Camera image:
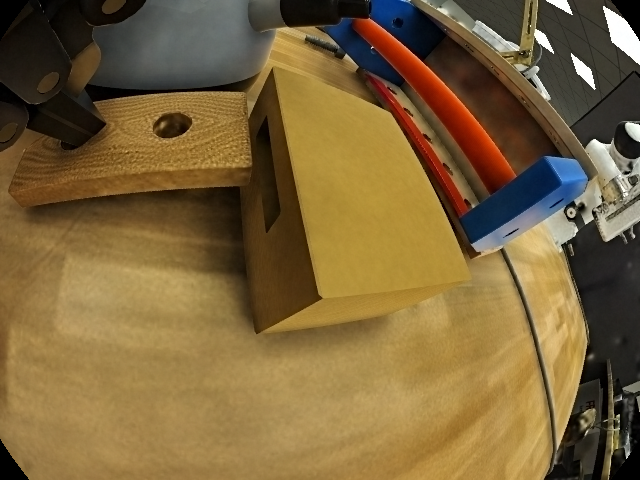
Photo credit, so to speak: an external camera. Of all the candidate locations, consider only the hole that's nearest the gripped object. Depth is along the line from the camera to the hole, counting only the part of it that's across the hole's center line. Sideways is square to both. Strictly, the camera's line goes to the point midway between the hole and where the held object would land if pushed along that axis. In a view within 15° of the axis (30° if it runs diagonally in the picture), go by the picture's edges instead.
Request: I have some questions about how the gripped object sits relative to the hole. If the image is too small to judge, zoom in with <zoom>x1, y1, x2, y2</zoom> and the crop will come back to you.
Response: <zoom>0, 0, 390, 390</zoom>
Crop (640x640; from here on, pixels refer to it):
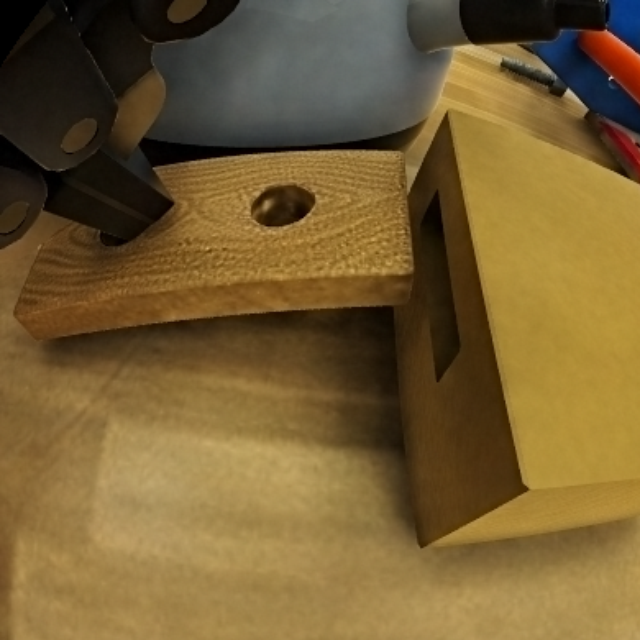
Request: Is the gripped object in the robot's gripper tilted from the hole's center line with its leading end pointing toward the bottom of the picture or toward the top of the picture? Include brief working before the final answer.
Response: Leading end at [406, 219]
50 mm back along its center line: [183, 231]
If it were straight, that would be at [179, 190]
The difference has a component of 40.8 px toward the bottom of the picture
At about 4.86 px/mm, that's 40.8 / 4.86 = 8.4 mm
Its tail end leans asin(8.4 / 50) = 10° that way, so its leading end points toward the top of the picture
Answer: up
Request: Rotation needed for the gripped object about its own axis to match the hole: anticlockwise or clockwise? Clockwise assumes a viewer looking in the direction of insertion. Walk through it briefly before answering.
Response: Across its leading end, its midline runs from [403, 236] to [409, 201]
Matched to the hole, that would run from [403, 236] to [409, 200]
So it's rolled about 2° clockwise
Answer: anticlockwise
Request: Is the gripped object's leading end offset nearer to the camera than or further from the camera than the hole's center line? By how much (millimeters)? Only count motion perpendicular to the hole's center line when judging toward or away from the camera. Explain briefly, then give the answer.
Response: Leading end at [406, 219], hole at [435, 273]
Gap along the axis ≈ 4.3 mm
Pushed straight in, it lands at [424, 222]
Its miss has a component of 21.7 px further from the camera
Scale that way ≈ 1.39 px/mm
Offset = 21.7 / 1.39 = 15.6 mm
Answer: further, 15.6 mm
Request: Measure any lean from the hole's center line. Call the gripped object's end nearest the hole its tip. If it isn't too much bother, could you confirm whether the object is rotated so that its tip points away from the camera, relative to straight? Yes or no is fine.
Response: No
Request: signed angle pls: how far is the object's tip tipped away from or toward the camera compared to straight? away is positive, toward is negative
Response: -6°
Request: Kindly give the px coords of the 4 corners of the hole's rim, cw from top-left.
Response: [437, 186], [461, 349], [436, 384], [419, 225]
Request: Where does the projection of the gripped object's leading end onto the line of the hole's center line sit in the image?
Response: [414, 270]
